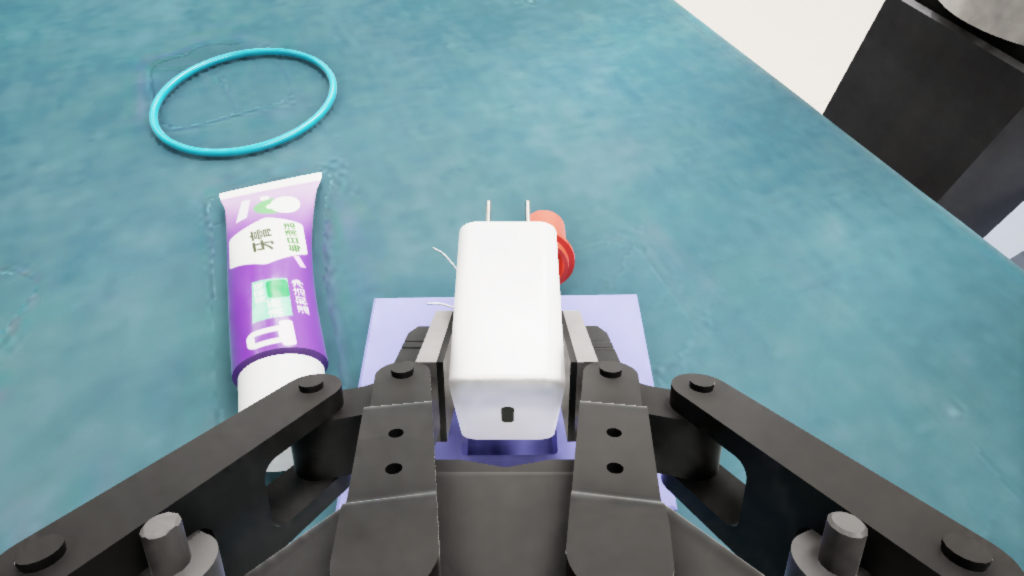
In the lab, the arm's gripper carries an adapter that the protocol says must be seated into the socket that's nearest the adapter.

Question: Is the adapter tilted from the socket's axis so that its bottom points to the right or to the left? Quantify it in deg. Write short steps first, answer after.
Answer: Bottom at [508, 368]
30 mm back along its center line: [507, 326]
If it were straight, that would be at [506, 322]
The difference has a component of 1.0 px to the right
At about 3.32 px/mm, that's 1.0 / 3.32 = 0.3 mm
Its upper end leans asin(0.3 / 30) = 1° that way, so its bottom points to the left
So: Left, 1°

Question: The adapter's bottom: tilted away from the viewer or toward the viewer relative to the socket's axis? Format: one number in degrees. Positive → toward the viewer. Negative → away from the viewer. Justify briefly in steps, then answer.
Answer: If it were straight, the adapter would be seen about 27° from end-on
It's seen about 24° from end-on
Its upper end leans 27 - 24 = 3° toward the viewer, so its bottom points away from the viewer
So: -3

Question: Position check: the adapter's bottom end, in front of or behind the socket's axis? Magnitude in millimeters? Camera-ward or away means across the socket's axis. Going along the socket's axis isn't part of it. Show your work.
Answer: Bottom at [508, 368], socket at [508, 381]
Gap along the axis ≈ 4.5 mm
Pushed straight in, it lands at [508, 374]
Its miss has a component of 6.8 px away from the viewer
Scale that way ≈ 2.56 px/mm
Offset = 6.8 / 2.56 = 2.7 mm
So: Behind, 2.7 mm

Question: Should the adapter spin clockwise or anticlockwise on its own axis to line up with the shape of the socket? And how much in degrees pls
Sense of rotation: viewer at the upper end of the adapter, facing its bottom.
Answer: Anticlockwise, 1°

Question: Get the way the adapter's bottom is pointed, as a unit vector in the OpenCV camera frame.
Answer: [0.00, 0.55, 0.84]

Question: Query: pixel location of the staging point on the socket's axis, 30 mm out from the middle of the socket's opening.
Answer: [507, 337]
